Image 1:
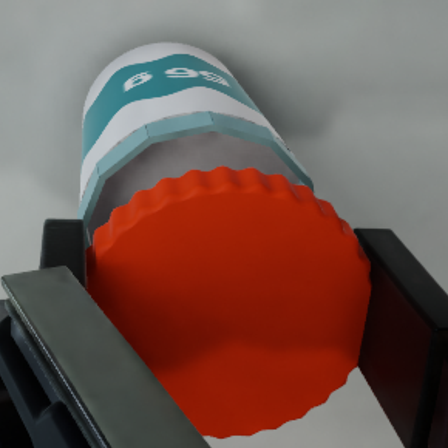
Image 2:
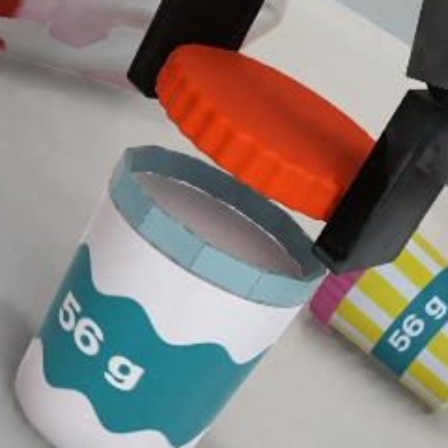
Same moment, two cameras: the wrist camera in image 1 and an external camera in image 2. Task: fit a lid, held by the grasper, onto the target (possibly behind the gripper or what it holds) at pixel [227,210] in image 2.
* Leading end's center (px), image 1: (218, 295)
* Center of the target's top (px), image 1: (199, 232)
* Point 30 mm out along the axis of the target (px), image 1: (231, 335)
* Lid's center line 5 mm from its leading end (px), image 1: (222, 311)
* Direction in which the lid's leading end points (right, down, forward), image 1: [0.02, -0.37, 0.93]
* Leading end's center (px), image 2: (271, 148)
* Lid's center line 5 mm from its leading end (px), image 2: (284, 127)
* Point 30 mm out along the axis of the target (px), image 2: (307, 81)
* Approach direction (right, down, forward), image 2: [-0.52, 0.82, 0.21]
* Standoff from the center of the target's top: 14.1 mm
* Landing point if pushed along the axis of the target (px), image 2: (234, 206)
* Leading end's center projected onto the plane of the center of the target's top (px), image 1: (204, 250)
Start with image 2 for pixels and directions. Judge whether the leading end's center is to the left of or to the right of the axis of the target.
Right
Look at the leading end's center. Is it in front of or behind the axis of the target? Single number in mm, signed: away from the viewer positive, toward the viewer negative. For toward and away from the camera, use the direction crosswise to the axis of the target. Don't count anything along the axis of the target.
4.2
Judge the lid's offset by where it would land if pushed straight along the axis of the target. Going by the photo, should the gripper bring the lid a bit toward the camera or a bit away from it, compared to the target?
A bit toward the camera, 4.2 mm.
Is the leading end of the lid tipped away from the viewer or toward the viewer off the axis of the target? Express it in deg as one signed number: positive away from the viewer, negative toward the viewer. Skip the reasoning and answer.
4
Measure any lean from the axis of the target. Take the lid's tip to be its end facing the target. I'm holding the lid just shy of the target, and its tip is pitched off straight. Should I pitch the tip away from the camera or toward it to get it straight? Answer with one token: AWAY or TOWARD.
TOWARD
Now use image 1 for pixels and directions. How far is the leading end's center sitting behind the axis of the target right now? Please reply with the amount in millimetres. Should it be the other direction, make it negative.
4.3
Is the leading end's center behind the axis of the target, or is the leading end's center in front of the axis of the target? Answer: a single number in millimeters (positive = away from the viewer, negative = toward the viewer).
4.3
